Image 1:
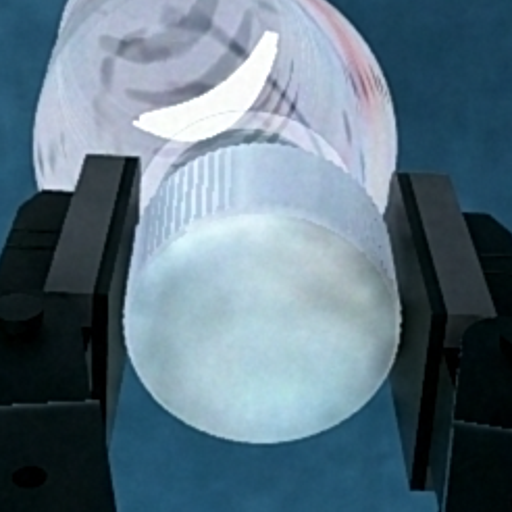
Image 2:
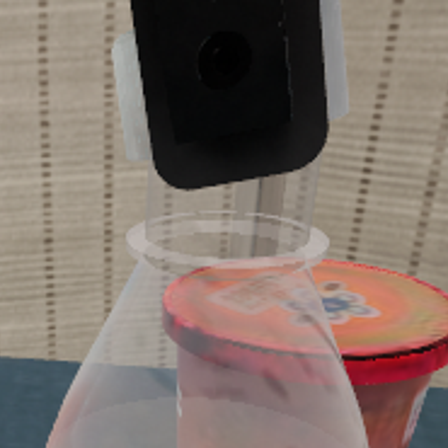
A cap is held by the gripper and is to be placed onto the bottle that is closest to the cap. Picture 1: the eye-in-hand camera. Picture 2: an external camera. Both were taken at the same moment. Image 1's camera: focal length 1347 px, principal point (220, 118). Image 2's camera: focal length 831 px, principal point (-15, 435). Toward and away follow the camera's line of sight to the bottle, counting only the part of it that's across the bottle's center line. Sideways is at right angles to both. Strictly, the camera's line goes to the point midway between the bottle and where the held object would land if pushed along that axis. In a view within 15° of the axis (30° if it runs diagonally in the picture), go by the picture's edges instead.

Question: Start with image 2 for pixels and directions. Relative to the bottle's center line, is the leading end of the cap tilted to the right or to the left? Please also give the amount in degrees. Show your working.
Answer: Leading end at (233, 136)
10 mm back along its center line: (225, 67)
If it were straight, that would be at (240, 66)
The difference has a component of 14.9 px to the left
At about 6.95 px/mm, that's 14.9 / 6.95 = 2.1 mm
Its back end leans asin(2.1 / 10) = 12° that way, so its leading end points to the right
Final answer: 12° right
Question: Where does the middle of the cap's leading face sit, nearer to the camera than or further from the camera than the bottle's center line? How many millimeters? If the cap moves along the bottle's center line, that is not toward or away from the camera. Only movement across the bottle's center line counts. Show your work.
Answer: Image 2: leading end at (233, 136), bottle at (225, 234)
Image 1: leading end at (261, 258), bottle at (246, 225)
Let g be the gap along the axis, d the offset away from image 2's camera, and s the offset to the right in image 2
s ≈ -0.2 mm
In image 2 it looks 14.6 mm out along the axis: 0.96 g + 0.28 d = 14.6
In image 1 it looks 0.3 mm across the axis (right is positive): -0.94 d + 0.34 s = 0.3
Solving: g = 15.3 mm, d = -0.4 mm
Final answer: 0.4 mm nearer
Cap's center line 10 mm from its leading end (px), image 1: (261, 299)
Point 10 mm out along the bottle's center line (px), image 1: (254, 245)
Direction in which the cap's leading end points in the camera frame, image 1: [0.02, -0.40, 0.92]
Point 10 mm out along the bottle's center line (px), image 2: (231, 171)
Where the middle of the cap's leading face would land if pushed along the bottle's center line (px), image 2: (224, 234)
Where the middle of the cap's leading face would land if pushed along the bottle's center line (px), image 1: (248, 226)
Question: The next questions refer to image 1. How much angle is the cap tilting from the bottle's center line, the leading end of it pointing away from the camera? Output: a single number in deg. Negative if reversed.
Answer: -10
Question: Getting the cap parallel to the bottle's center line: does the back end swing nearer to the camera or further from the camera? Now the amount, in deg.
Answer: 10° nearer
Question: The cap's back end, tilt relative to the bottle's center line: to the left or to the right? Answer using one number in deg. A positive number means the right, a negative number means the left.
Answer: -10
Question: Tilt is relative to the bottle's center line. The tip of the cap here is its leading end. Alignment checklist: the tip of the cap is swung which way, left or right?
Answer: right
